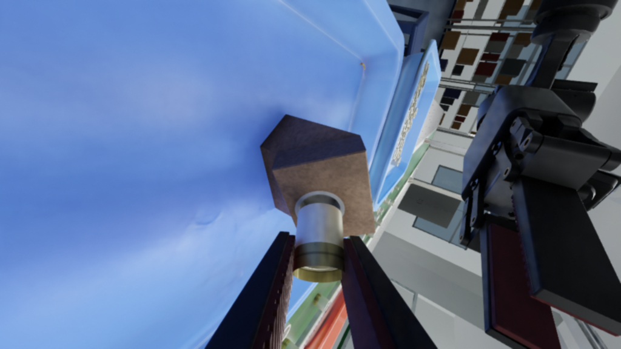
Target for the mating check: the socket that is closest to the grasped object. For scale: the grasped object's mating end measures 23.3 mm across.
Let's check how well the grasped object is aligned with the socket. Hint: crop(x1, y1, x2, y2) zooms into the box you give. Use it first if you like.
crop(250, 110, 430, 290)
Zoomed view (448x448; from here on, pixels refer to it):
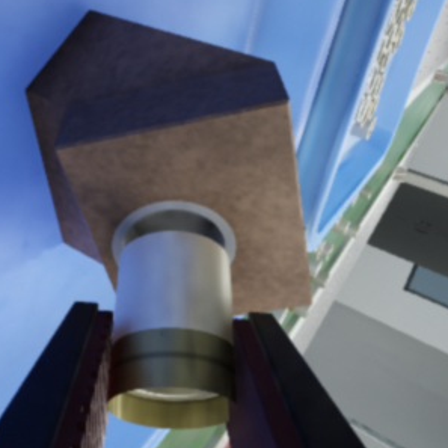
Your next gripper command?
Tilt the grasped object's back end 14 deg to the near side, pivoting on its leading end. Shift the grasped object 5.8 mm to the far side. Then slide it straight in.
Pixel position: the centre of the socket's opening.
[173, 249]
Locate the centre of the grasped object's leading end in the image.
[174, 260]
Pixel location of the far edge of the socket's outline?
[174, 284]
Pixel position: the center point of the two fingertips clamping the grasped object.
[170, 374]
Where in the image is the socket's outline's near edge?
[173, 209]
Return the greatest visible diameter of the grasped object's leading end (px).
110 px
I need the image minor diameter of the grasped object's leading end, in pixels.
57 px
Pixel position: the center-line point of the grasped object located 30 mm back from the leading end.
[172, 410]
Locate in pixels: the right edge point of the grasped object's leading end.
[229, 261]
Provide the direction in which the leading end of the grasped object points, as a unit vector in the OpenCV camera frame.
[0.04, -0.74, 0.67]
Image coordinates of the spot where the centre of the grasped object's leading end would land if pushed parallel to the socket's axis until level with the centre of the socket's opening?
[173, 230]
